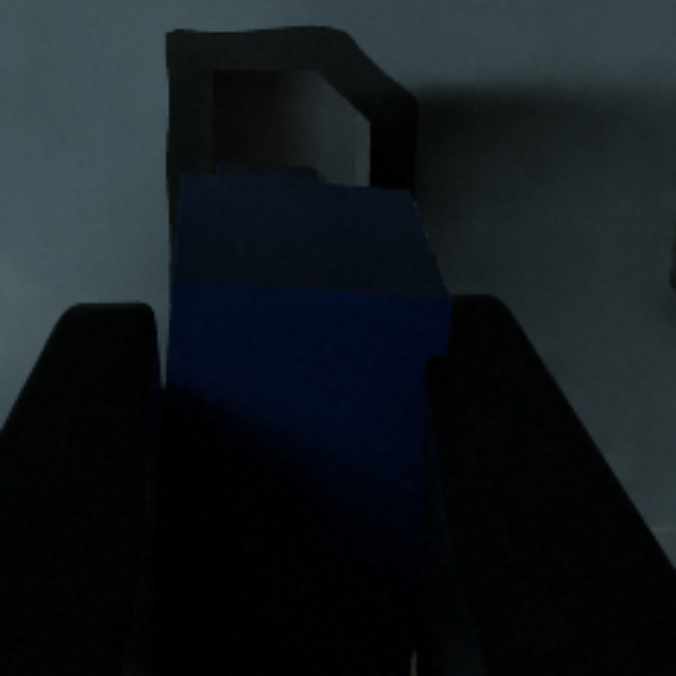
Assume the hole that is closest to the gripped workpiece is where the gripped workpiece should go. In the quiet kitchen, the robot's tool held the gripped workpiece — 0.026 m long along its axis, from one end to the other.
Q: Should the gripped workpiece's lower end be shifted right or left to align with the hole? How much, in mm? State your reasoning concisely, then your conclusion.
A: Leading end at (273, 296), hole at (290, 205)
Gap along the axis ≈ 6.4 mm
Pushed straight in, it lands at (270, 247)
Its miss has a component of 22.9 px left
Scale that way ≈ 15.76 px/mm
Offset = 22.9 / 15.76 = 1.5 mm
Answer: 1.5 mm right
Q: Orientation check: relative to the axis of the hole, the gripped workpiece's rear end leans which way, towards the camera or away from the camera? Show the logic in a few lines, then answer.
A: Leading end at (273, 296)
20 mm back along its center line: (280, 448)
If it were straight, that would be at (283, 498)
The difference has a component of 47.7 px towards the camera
At about 17.33 px/mm, that's 47.7 / 17.33 = 2.8 mm
Its rear end leans asin(2.8 / 20) = 8° that way, so its leading end points away from the camera
Answer: Towards
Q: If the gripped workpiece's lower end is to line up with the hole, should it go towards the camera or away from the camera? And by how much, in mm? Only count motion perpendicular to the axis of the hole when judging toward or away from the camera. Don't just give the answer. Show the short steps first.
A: Leading end at (273, 296), hole at (290, 205)
Gap along the axis ≈ 6.4 mm
Pushed straight in, it lands at (270, 247)
Its miss has a component of 40.8 px away from the camera
Scale that way ≈ 14.11 px/mm
Offset = 40.8 / 14.11 = 2.9 mm
Answer: 2.9 mm towards
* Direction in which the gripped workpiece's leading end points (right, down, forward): [-0.05, -0.26, 0.97]
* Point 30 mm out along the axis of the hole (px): (313, 490)
